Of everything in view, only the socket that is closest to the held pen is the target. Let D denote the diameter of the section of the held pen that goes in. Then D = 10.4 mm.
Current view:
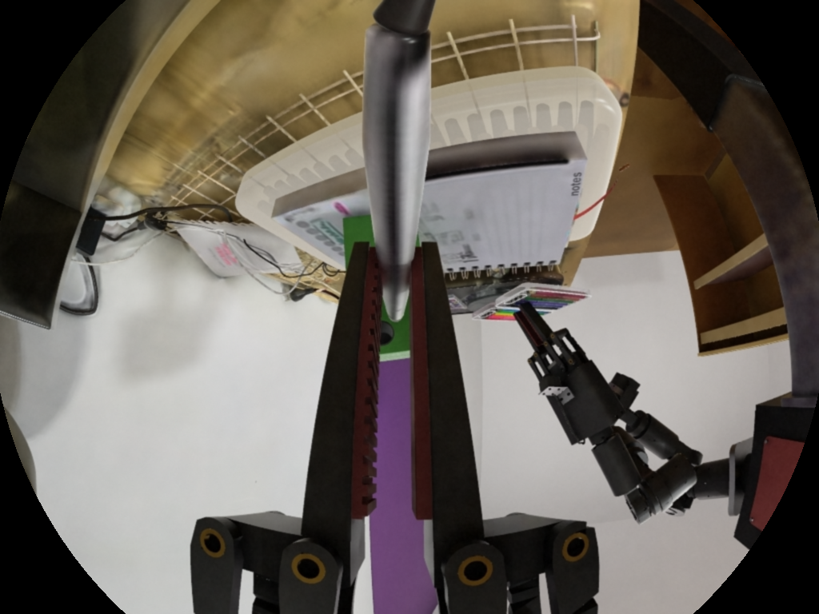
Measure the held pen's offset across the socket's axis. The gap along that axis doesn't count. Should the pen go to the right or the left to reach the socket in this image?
The left

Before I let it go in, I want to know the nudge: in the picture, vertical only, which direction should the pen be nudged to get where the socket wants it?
Down

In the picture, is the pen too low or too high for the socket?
It's too high in the picture.
